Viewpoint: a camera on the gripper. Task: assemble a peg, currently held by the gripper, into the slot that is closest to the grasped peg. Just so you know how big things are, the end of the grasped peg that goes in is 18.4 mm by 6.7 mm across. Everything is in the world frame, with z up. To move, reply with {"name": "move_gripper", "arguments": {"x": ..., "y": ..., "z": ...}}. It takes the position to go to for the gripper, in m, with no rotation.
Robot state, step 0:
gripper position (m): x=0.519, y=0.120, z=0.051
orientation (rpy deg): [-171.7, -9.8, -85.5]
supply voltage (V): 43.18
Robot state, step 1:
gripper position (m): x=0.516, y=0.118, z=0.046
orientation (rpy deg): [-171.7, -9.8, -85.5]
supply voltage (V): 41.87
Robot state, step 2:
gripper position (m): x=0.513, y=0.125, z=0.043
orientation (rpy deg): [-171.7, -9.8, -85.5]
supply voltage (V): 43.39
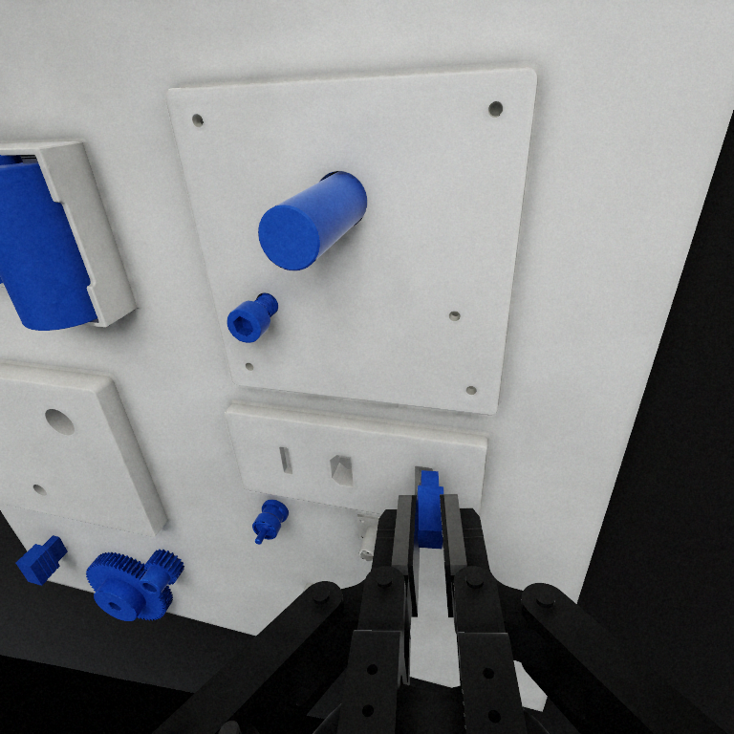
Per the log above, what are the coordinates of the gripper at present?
x=0.513, y=0.125, z=0.043

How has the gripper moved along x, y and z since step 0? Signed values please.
x=-0.006, y=0.005, z=-0.008

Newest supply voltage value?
43.39 V
